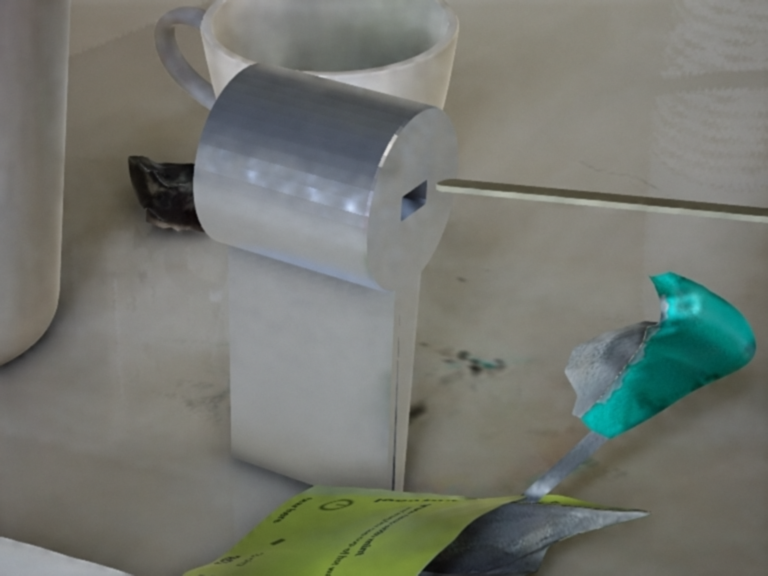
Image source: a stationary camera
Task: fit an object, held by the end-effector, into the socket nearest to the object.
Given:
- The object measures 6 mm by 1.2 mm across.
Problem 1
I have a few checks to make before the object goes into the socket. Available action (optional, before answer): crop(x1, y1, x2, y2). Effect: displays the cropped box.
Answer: crop(340, 40, 580, 280)
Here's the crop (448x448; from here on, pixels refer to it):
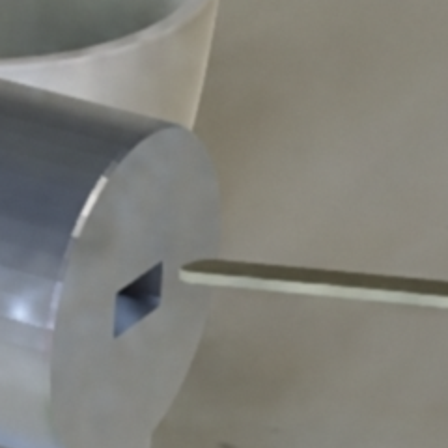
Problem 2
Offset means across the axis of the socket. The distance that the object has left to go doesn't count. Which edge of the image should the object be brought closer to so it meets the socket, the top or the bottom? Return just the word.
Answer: bottom
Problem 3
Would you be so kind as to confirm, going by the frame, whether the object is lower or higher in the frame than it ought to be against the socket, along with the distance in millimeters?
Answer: Higher, 4.2 mm
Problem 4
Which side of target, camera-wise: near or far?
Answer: Near.
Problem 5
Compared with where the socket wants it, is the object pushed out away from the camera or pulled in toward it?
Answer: Pulled in
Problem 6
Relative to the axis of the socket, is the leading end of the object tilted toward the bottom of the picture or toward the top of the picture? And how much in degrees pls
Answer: down, 9°
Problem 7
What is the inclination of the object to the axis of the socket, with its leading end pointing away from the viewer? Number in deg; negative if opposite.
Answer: +6
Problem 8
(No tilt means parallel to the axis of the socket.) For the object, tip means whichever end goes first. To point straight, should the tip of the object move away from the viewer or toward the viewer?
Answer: toward
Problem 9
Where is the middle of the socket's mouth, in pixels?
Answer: (138, 299)
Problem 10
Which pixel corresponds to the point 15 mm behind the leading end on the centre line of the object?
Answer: (318, 282)
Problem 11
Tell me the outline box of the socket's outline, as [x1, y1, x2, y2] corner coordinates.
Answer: [113, 260, 163, 339]
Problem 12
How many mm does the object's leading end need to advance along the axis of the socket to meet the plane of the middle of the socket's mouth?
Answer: 5.6 mm
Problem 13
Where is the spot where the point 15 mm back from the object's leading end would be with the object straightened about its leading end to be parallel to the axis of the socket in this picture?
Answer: (319, 306)
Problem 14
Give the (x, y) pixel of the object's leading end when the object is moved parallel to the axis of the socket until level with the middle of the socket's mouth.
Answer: (137, 256)
